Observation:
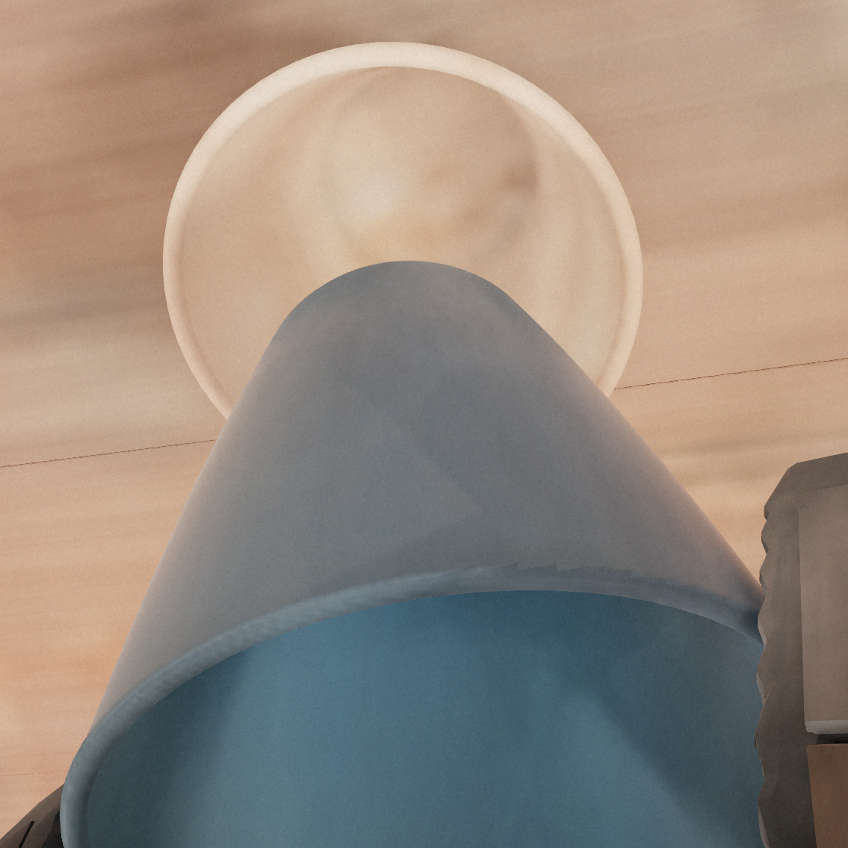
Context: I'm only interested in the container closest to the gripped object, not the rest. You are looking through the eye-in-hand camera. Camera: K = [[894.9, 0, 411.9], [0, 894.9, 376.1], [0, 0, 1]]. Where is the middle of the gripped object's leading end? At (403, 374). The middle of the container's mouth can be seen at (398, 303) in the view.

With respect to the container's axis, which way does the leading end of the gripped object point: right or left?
left
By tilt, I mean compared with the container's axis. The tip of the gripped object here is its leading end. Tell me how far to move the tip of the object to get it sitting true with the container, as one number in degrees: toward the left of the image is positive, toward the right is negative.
-11°
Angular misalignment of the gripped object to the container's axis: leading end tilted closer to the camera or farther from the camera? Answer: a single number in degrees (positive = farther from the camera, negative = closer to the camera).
-7
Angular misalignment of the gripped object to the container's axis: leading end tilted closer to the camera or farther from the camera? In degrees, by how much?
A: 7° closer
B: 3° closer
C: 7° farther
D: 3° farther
A
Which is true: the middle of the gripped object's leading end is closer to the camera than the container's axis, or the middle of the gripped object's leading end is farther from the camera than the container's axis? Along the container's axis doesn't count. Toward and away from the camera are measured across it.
farther
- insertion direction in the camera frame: [0.08, -0.46, 0.88]
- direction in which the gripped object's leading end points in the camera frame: [-0.09, -0.59, 0.80]
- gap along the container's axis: 10.4 mm
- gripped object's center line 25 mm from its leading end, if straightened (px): (388, 449)
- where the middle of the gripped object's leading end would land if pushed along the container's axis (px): (408, 349)
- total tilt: 13°
